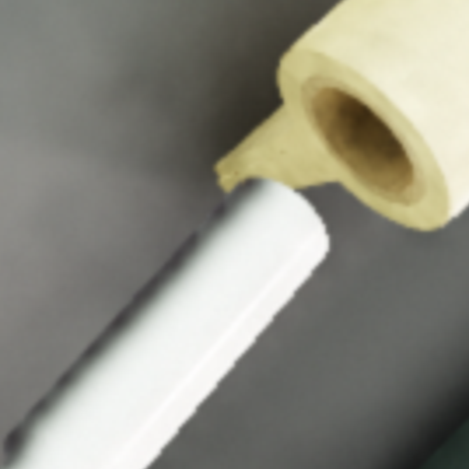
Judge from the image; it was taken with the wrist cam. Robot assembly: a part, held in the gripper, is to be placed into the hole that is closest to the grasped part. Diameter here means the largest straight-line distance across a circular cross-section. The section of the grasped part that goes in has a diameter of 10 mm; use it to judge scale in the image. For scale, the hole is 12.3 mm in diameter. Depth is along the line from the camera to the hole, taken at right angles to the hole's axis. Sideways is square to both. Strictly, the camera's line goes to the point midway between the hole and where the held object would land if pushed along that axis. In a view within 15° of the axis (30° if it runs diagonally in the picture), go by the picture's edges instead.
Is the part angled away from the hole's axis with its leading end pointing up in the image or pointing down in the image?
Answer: up
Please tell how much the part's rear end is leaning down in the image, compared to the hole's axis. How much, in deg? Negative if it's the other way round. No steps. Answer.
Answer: 4.7
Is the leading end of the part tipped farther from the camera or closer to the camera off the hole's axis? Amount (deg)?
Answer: 12.2 degrees farther
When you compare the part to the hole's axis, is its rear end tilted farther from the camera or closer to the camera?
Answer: closer
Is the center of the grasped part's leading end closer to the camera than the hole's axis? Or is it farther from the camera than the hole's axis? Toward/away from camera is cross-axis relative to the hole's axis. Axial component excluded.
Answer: farther
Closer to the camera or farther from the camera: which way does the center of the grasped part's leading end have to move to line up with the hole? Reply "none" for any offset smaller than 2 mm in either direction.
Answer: closer
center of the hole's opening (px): [362, 141]
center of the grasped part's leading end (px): [280, 220]
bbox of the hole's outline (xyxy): [311, 86, 414, 194]
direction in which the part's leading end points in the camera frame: [0.50, -0.60, 0.62]
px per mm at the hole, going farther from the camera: 4.6
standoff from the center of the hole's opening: 10 mm
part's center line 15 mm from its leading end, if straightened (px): [159, 333]
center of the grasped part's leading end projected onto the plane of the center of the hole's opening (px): [354, 150]
